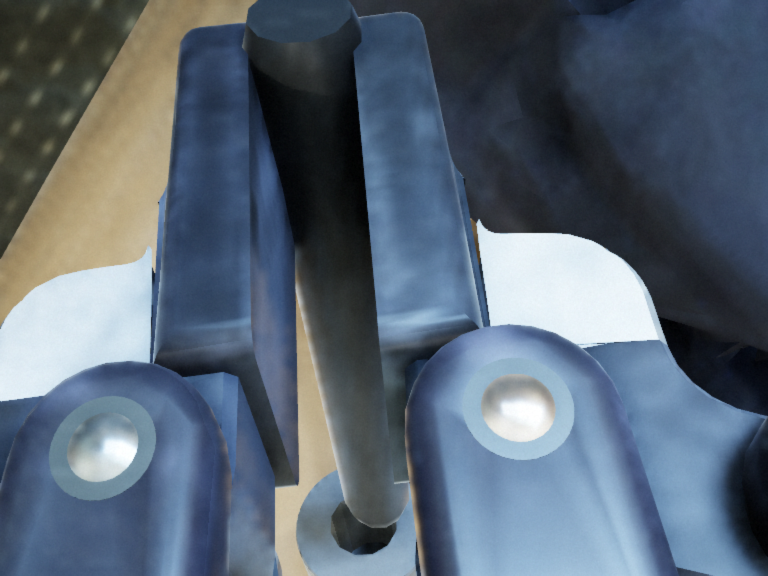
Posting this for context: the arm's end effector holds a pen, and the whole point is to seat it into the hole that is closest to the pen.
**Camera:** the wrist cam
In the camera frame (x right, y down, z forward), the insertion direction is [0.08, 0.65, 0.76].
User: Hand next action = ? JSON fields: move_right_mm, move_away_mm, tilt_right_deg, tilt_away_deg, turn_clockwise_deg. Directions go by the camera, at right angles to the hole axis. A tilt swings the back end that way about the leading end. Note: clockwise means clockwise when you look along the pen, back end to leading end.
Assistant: {"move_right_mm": -3.3, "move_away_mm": 0.8, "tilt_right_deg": -1, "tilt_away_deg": 1, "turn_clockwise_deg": 0}

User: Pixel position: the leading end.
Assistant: (378, 503)

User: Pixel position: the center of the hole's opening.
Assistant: (363, 523)

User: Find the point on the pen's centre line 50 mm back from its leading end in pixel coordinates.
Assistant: (350, 327)

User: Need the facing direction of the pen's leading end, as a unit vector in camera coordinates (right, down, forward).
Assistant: [0.07, 0.64, 0.76]

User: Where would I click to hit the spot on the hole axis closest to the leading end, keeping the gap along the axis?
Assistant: (359, 503)

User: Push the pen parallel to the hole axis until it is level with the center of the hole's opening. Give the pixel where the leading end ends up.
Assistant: (382, 523)

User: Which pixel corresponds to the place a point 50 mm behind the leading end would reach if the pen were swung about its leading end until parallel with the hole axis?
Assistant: (344, 324)

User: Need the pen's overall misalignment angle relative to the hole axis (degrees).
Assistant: 1 degree
